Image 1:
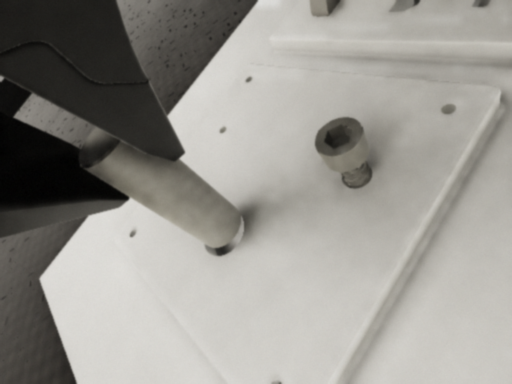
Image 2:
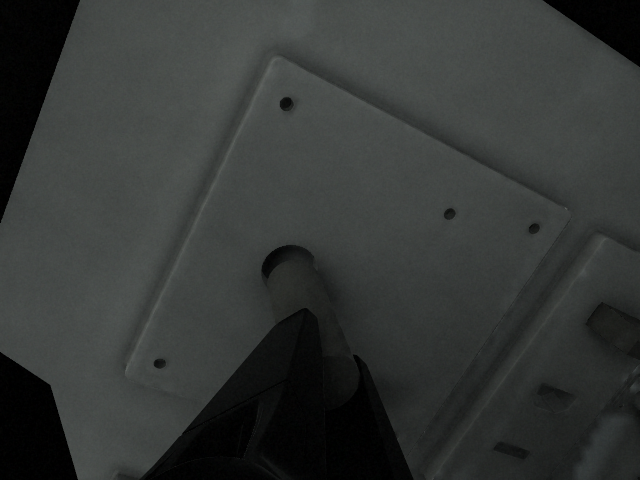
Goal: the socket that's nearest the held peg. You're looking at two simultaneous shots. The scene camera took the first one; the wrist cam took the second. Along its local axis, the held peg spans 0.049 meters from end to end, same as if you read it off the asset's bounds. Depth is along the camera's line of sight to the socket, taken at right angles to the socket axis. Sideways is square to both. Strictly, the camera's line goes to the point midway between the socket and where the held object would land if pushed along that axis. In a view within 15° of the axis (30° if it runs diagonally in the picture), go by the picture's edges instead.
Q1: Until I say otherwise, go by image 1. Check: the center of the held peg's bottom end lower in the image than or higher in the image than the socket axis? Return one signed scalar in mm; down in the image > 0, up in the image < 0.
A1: -1.5

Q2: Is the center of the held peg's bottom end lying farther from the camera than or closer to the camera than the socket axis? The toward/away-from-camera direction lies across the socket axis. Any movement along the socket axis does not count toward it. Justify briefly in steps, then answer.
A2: Image 1: leading end at (222, 226), socket at (223, 232)
Image 2: leading end at (293, 283), socket at (289, 271)
Let g be the gap along the axis, d the offset away from image 1's camera, and s the offset downward in image 1
s ≈ -1.5 mm
In image 1 it looks 1.5 mm out along the axis: 0.69 g + 0.73 d + 0.01 s = 1.5
In image 2 it looks 3.8 mm out along the axis: 0.46 g - 0.68 d - 0.57 s = 3.8
Solving: g = 4.0 mm, d = -1.7 mm
Answer: closer

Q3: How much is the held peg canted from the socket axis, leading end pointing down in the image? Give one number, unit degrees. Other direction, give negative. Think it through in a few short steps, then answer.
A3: Leading end at (222, 226)
30 mm back along its center line: (160, 181)
If it were straight, that would be at (159, 182)
The difference has a component of 1.9 px up in the image
At about 3.66 px/mm, that's 1.9 / 3.66 = 0.5 mm
Its rear end leans asin(0.5 / 30) = 1° that way, so its leading end points down in the image
Answer: +1
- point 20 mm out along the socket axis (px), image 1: (186, 207)
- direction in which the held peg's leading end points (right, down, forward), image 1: [0.49, 0.50, 0.72]
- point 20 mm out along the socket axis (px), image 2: (298, 303)
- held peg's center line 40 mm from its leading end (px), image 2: (318, 360)
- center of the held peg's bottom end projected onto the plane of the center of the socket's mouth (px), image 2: (291, 277)
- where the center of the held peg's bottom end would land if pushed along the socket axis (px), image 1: (228, 230)

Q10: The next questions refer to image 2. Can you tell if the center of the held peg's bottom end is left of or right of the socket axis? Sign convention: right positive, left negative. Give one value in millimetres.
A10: +0.1
